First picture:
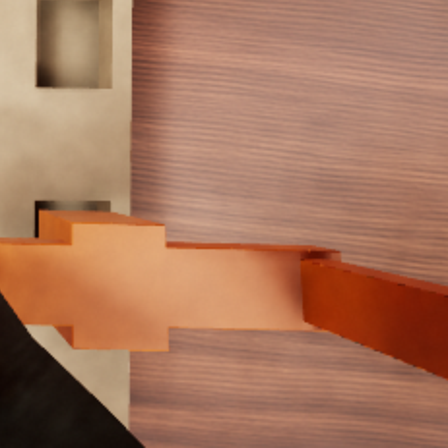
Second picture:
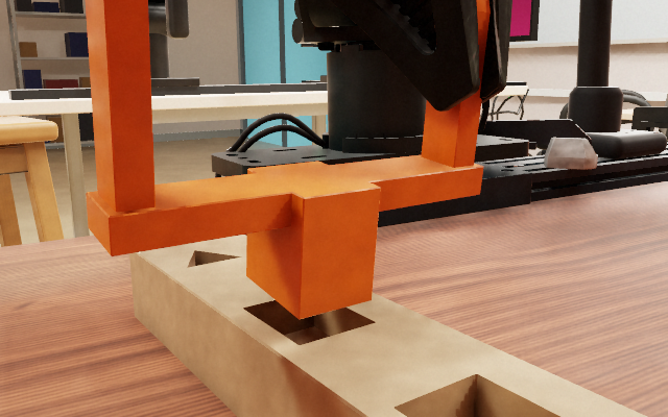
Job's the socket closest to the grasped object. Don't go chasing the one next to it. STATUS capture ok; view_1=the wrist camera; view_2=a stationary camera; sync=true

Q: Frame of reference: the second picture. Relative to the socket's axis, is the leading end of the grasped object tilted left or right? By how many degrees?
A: 3° left
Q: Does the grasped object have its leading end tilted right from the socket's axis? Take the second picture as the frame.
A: No
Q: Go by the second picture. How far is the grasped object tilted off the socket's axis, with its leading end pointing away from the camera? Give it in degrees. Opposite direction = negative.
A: 6
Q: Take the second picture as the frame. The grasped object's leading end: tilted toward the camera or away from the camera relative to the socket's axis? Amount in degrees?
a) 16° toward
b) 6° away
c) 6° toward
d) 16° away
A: b
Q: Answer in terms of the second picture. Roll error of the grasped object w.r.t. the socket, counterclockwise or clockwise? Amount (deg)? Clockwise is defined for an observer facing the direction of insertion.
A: 1° clockwise
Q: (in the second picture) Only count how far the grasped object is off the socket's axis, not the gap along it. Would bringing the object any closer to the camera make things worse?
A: No
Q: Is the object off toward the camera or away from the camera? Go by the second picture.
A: away from the camera
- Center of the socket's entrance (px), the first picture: (72, 249)
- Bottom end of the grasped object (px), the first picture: (76, 260)
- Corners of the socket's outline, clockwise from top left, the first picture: (34, 200), (111, 200), (110, 297), (33, 297)
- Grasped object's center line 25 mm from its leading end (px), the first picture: (110, 280)
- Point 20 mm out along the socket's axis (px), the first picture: (96, 270)
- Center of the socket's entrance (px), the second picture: (307, 315)
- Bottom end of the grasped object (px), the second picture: (307, 288)
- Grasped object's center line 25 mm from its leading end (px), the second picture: (311, 198)
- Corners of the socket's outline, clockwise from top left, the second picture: (242, 308), (313, 290), (376, 322), (299, 345)
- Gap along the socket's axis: 6.8 mm
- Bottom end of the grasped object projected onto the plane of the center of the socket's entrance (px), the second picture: (307, 312)
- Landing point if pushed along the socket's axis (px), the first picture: (69, 253)
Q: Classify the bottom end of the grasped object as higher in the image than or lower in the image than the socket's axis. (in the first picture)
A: Lower
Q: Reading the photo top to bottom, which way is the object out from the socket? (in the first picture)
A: Toward the bottom
